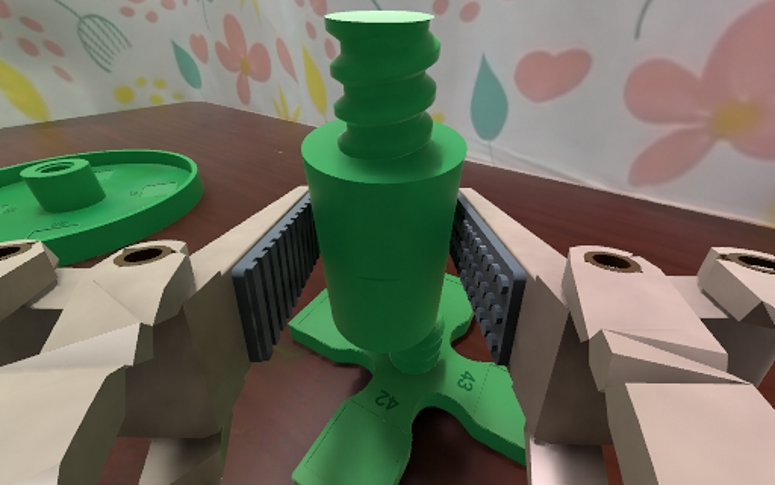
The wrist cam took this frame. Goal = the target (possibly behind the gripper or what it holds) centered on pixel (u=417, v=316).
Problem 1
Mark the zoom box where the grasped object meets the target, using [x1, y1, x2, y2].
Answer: [250, 70, 550, 370]
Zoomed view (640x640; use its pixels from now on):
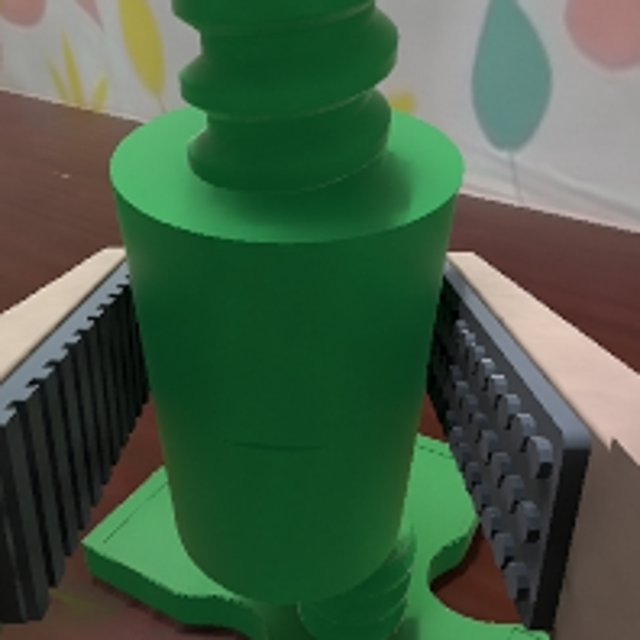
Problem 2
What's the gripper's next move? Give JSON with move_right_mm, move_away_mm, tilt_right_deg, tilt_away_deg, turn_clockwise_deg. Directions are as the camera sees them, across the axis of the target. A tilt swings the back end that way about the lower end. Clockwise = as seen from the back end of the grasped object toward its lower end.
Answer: {"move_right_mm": 13.7, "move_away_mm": 5.8, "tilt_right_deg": 0, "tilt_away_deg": 7, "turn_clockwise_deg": 0}
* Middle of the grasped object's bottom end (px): (288, 500)
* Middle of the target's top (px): (357, 525)
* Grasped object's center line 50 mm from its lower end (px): (287, 273)
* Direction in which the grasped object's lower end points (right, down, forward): [0.00, 0.75, 0.66]
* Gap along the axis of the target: 11.5 mm
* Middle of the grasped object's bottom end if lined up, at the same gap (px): (362, 484)
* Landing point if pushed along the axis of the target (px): (287, 542)
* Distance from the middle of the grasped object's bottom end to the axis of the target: 14.9 mm
